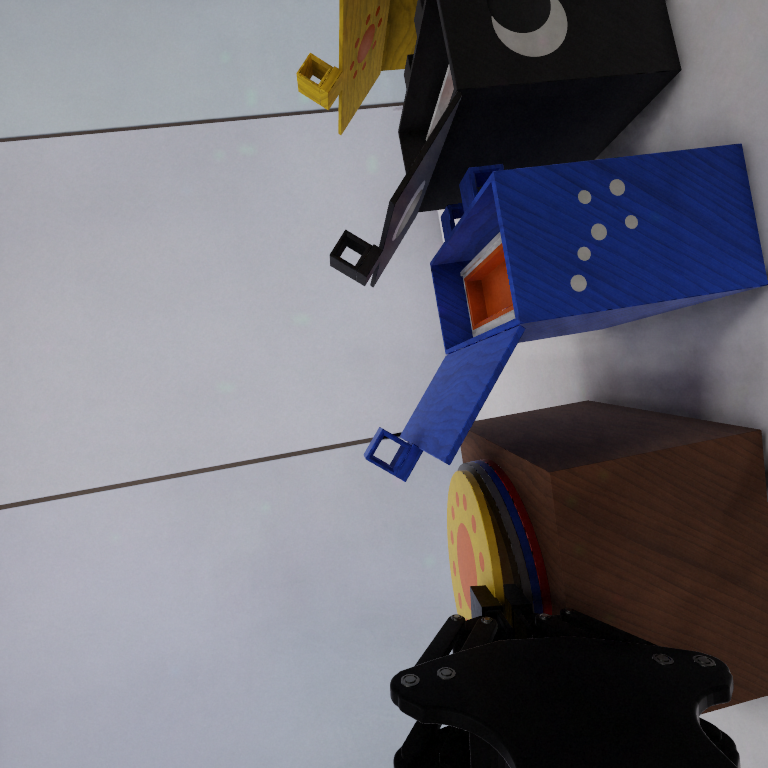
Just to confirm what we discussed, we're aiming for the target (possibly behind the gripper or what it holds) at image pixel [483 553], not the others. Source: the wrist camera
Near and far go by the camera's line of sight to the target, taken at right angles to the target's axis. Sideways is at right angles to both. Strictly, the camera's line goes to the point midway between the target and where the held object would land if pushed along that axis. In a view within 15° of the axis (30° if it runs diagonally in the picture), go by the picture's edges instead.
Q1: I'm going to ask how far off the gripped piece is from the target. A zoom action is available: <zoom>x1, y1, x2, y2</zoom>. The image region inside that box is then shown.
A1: <zoom>270, 320, 710, 760</zoom>
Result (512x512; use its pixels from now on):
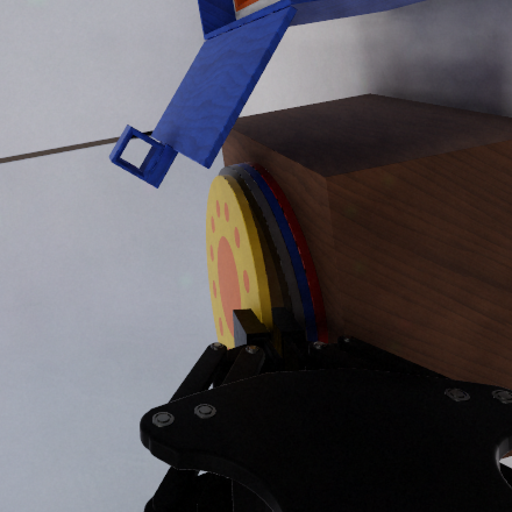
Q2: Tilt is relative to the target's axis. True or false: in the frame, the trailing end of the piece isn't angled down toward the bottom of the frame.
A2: True
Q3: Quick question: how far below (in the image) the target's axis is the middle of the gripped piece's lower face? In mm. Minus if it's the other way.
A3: 4
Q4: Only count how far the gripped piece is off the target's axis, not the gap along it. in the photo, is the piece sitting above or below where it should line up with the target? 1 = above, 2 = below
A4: 2
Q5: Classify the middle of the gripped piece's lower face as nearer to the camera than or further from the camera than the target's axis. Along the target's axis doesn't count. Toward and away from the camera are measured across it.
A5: Nearer
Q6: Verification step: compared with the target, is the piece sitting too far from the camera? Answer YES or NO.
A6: NO
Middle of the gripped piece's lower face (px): [237, 285]
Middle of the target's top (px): [248, 271]
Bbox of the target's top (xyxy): [214, 167, 298, 393]
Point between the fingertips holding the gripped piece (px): [257, 329]
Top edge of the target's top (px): [220, 168]
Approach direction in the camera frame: [0.98, -0.16, 0.12]
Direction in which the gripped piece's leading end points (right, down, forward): [1.00, -0.04, 0.06]
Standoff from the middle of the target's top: 7 mm
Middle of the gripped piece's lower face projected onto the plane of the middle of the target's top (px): [254, 281]
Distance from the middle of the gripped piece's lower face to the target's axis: 7 mm
